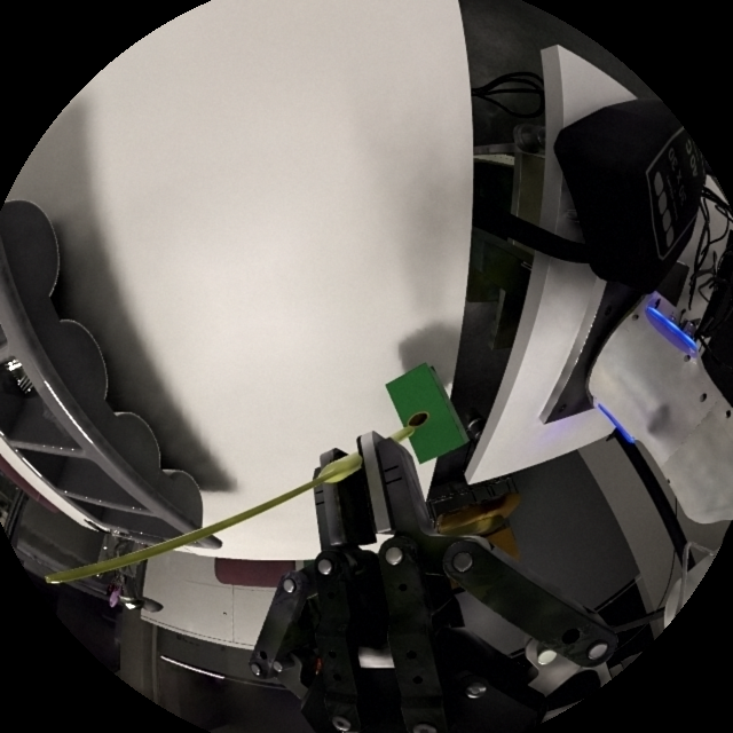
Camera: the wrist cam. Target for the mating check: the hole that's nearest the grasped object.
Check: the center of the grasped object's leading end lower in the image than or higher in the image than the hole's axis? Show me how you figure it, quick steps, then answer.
Leading end at (407, 431), hole at (418, 419)
Gap along the axis ≈ 29.5 mm
Pushed straight in, it lands at (418, 431)
Its miss has a component of 11.5 px toward the bottom of the picture
Scale that way ≈ 1.29 px/mm
Offset = 11.5 / 1.29 = 8.9 mm
Answer: Lower
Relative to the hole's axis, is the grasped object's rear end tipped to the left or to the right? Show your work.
Leading end at (407, 431)
50 mm back along its center line: (384, 445)
If it were straight, that would be at (379, 432)
The difference has a component of 4.8 px to the right
At about 1.87 px/mm, that's 4.8 / 1.87 = 2.6 mm
Its rear end leans asin(2.6 / 50) = 3° that way, so its leading end points to the left
Answer: Right
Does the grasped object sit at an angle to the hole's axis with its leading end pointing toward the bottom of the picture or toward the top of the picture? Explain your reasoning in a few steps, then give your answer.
Leading end at (407, 431)
50 mm back along its center line: (384, 445)
If it were straight, that would be at (379, 432)
The difference has a component of 12.8 px toward the bottom of the picture
At about 1.99 px/mm, that's 12.8 / 1.99 = 6.4 mm
Its rear end leans asin(6.4 / 50) = 7° that way, so its leading end points toward the top of the picture
Answer: Up
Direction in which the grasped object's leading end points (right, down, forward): [0.37, 0.09, 0.92]
